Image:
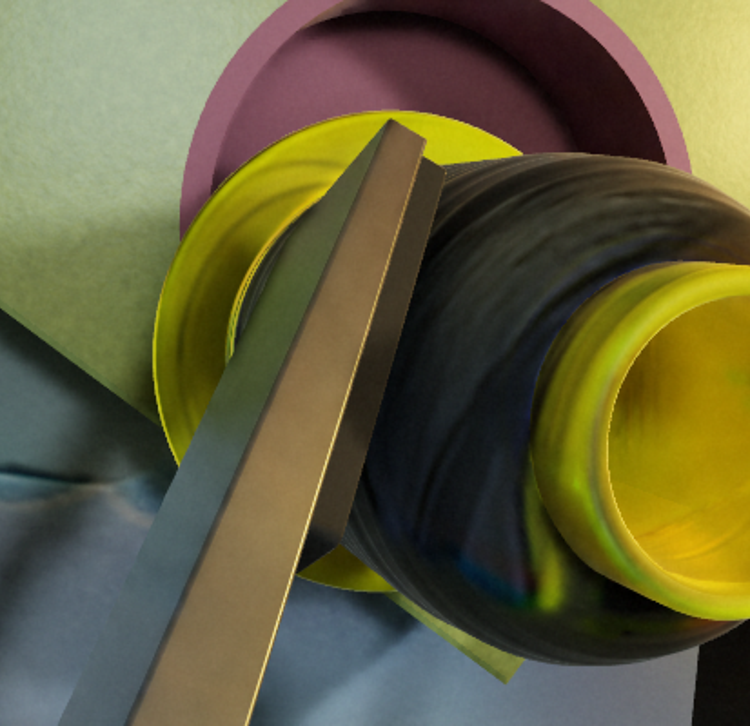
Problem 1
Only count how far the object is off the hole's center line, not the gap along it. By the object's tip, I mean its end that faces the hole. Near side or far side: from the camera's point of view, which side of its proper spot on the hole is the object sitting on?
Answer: Near side
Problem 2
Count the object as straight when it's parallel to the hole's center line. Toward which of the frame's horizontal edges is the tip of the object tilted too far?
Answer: Toward the bottom edge
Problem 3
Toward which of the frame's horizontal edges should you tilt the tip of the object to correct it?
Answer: Toward the top edge
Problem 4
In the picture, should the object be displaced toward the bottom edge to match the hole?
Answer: No
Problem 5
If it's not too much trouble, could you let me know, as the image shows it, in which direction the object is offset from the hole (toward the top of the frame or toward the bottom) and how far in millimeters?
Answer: Toward the bottom of the frame, 20.7 mm
